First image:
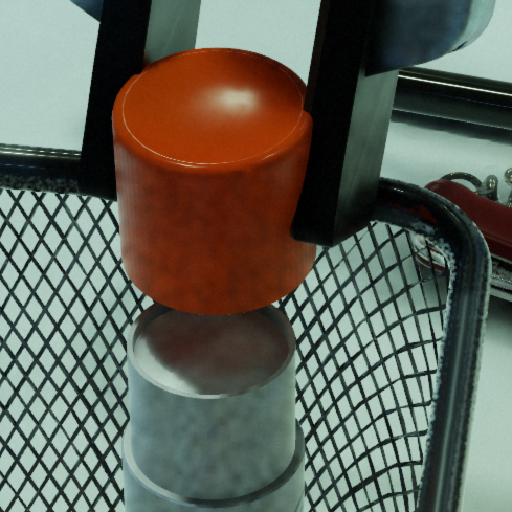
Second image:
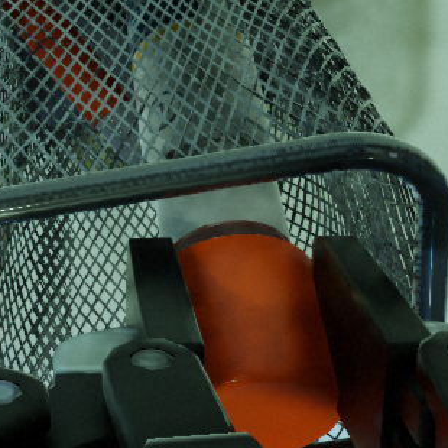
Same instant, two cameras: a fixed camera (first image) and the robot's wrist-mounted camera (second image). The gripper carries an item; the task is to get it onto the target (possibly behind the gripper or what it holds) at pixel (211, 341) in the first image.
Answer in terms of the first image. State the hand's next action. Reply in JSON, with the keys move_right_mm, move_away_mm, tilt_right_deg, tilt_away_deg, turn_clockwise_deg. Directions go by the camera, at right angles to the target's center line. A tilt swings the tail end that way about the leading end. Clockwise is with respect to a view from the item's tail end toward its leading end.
{"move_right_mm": -1.2, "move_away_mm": -7.7, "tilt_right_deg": 1, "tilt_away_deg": 4, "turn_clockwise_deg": 0}
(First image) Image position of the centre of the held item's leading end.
x=218, y=249
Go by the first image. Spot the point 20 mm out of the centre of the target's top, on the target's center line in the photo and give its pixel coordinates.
x=209, y=227
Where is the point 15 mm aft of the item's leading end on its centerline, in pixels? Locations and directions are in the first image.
x=215, y=165
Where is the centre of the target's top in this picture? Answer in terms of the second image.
x=228, y=263
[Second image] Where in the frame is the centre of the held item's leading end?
x=232, y=281
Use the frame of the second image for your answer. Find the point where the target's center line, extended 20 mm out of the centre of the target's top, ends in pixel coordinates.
x=246, y=357
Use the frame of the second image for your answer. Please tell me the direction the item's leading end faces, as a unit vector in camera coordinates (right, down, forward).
[-0.04, -0.72, 0.70]
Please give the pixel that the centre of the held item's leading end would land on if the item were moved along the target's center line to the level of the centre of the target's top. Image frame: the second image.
x=224, y=235
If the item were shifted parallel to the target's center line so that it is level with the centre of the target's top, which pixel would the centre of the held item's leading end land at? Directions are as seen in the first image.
x=219, y=305
